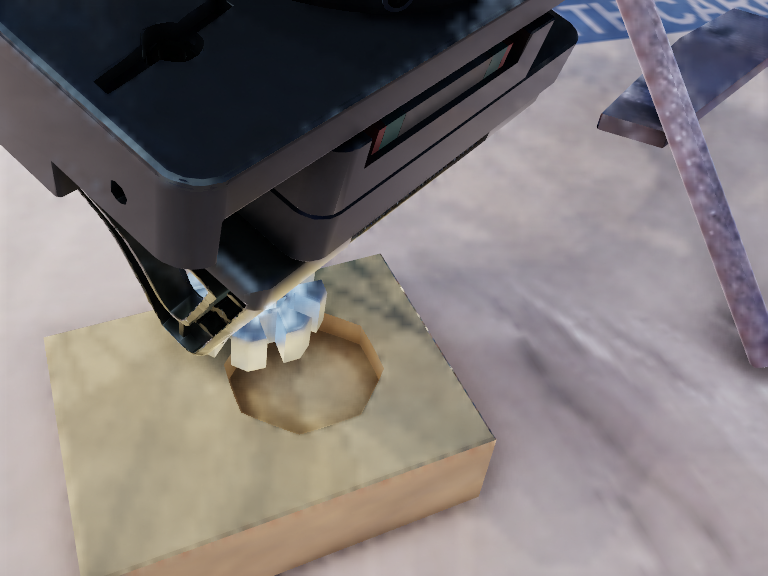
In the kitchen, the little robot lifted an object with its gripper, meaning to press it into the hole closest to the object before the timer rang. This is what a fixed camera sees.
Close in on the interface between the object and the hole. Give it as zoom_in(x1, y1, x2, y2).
zoom_in(60, 156, 480, 576)
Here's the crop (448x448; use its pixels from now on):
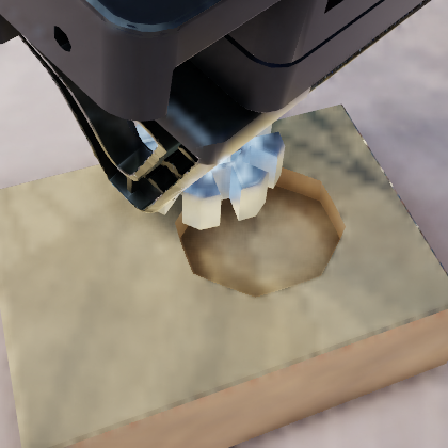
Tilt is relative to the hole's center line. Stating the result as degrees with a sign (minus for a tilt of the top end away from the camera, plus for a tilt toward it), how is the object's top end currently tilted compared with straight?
+5°
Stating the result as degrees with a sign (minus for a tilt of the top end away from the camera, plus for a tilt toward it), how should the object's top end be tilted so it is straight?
-5°
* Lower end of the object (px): (208, 171)
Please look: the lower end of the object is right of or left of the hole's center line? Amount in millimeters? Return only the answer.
Left, 11.1 mm
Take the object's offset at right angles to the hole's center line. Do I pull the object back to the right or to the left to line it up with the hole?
right
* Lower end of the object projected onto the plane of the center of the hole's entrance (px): (209, 183)
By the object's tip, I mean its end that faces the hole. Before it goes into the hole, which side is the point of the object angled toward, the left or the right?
It's angled toward the left.
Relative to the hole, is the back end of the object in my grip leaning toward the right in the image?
Yes
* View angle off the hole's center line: 38 degrees
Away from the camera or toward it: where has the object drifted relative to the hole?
Away from it
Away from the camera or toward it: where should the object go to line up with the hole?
Toward it
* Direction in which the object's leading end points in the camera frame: [-0.15, 0.65, 0.75]
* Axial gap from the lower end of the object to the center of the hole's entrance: 4.1 mm
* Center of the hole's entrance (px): (260, 224)
